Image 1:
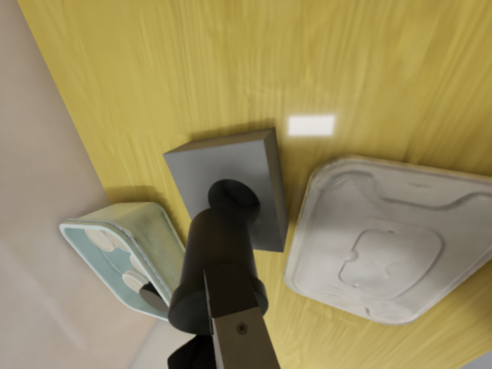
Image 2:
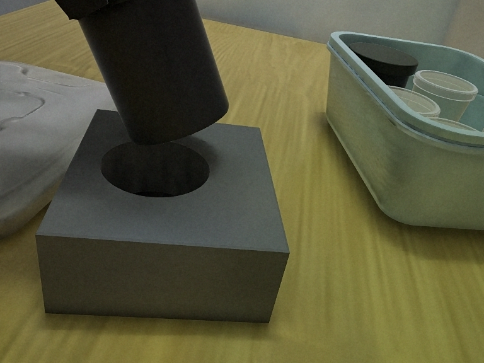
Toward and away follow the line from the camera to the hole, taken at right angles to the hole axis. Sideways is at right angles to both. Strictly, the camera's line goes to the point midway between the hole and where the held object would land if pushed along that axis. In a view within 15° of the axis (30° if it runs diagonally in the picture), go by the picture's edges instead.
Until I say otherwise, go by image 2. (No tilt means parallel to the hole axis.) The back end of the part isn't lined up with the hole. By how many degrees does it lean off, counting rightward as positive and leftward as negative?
-25°

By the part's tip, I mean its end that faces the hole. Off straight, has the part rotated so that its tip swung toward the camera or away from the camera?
Toward the camera

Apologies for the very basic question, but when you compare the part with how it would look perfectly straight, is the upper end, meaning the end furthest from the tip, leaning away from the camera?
Yes

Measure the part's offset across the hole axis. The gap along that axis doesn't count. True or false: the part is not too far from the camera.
False

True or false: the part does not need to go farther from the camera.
True

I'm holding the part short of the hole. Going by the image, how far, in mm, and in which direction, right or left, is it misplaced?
11 mm, right

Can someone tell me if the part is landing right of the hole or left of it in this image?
It's landing right of it.
